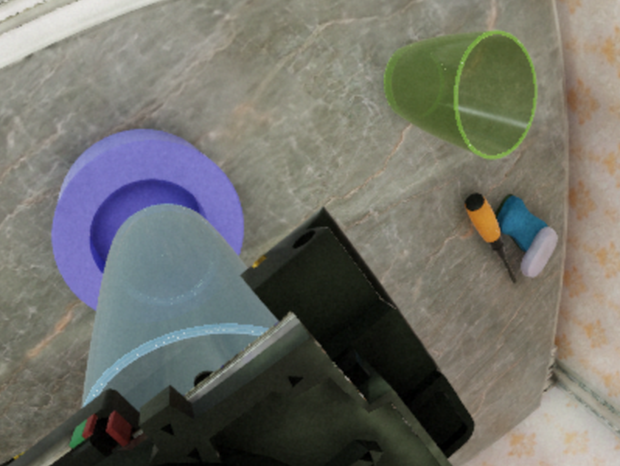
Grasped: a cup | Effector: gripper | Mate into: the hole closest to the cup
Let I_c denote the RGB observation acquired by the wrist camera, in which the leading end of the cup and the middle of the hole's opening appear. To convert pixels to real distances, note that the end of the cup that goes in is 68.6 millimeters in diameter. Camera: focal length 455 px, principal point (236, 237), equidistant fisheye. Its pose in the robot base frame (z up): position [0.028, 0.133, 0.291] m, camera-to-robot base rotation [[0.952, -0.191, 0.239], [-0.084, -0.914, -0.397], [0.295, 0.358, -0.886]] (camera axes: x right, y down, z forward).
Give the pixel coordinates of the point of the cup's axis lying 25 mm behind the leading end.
(169, 275)
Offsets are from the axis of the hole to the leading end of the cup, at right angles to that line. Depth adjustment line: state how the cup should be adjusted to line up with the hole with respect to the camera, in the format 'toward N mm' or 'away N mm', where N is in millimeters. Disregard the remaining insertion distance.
toward 12 mm
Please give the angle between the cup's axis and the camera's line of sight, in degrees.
25
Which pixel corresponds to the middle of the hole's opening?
(150, 238)
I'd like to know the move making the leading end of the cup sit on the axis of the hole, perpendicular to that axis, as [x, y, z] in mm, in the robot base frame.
[-6.7, 10.9, 0.0]
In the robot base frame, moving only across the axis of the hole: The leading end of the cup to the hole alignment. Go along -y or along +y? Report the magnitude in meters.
0.011 m +y
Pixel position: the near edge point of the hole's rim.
(130, 183)
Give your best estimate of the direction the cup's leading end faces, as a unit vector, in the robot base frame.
[0.06, 0.00, -1.00]
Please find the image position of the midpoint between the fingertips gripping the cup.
(185, 361)
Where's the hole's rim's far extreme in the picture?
(169, 288)
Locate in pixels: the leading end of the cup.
(165, 255)
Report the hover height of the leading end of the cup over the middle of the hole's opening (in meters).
0.004
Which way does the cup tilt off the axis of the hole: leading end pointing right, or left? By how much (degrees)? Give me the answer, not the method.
3° right
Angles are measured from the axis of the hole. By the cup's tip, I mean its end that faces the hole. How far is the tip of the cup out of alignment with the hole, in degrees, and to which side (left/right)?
3 degrees, right
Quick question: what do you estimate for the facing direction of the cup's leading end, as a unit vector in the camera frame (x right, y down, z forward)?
[-0.24, -0.37, 0.90]
